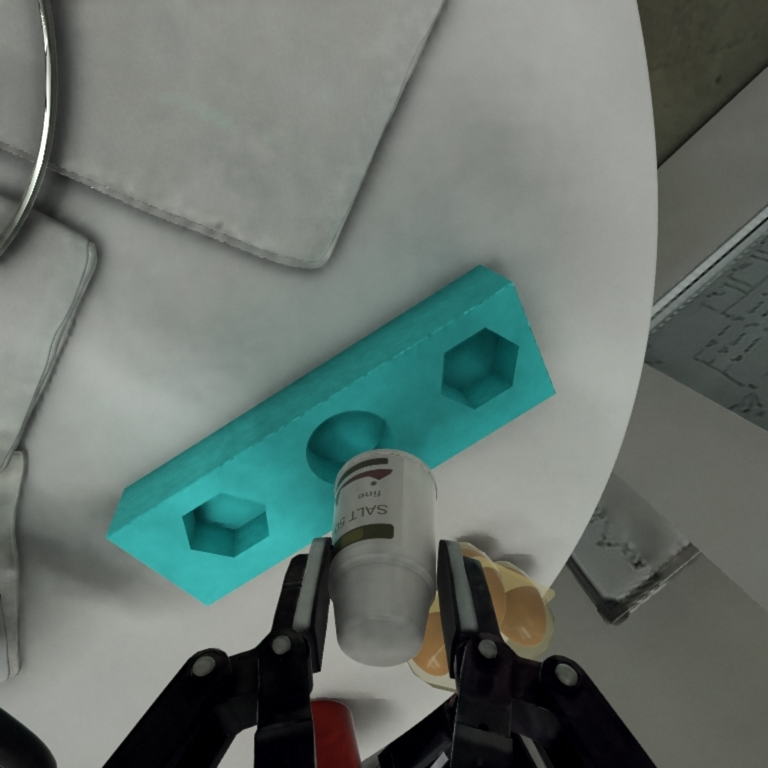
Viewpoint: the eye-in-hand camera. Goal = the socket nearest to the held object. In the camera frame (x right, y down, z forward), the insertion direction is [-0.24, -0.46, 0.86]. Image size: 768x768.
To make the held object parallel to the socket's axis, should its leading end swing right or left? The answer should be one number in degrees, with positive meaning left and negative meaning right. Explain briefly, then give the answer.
Leading end at [385, 489]
50 mm back along its center line: [384, 589]
If it were straight, that would be at [421, 584]
The difference has a component of 36.8 px left
At about 2.91 px/mm, that's 36.8 / 2.91 = 12.6 mm
Its tail end leans asin(12.6 / 50) = 15° that way, so its leading end points right
Final answer: 15
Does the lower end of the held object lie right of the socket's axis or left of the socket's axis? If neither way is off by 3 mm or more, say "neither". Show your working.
Leading end at [385, 489], socket at [351, 449]
Gap along the axis ≈ 36.4 mm
Pushed straight in, it lands at [368, 442]
Its miss has a component of 18.3 px right
Scale that way ≈ 1.96 px/mm
Offset = 18.3 / 1.96 = 9.3 mm
Final answer: Right
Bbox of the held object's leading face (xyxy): [335, 448, 436, 525]
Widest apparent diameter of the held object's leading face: 102 px
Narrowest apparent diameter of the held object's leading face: 77 px
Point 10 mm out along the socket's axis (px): [355, 461]
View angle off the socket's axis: 37°
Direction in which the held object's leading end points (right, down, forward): [0.01, -0.49, 0.87]
